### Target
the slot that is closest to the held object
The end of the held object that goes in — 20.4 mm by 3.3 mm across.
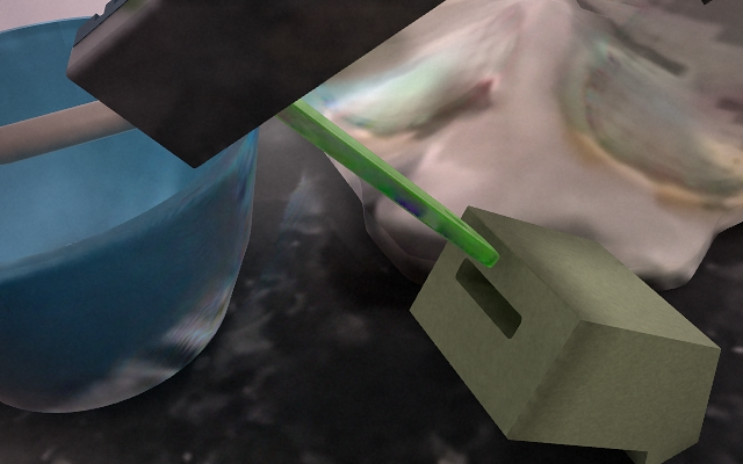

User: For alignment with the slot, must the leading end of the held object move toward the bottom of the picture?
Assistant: yes

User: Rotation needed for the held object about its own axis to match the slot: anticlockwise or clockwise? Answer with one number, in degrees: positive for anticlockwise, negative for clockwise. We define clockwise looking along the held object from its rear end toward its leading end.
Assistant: -3

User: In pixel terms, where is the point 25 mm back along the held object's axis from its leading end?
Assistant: [400, 188]

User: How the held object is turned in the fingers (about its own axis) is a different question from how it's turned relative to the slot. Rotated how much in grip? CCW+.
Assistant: +26°

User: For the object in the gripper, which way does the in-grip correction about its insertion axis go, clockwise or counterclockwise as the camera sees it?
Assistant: clockwise

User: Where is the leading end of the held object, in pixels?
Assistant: [486, 251]

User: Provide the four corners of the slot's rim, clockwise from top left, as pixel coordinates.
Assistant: [465, 255], [523, 318], [510, 341], [453, 276]

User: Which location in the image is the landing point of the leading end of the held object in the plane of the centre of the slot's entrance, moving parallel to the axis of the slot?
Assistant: [496, 254]

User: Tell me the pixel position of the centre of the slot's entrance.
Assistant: [487, 296]

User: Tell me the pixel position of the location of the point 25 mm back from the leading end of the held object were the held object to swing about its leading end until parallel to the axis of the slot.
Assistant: [386, 226]

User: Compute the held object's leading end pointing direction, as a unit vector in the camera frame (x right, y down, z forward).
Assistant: [0.70, 0.47, 0.53]

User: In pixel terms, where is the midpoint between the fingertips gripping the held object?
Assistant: [152, 37]

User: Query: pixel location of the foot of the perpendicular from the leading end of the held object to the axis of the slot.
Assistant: [476, 294]
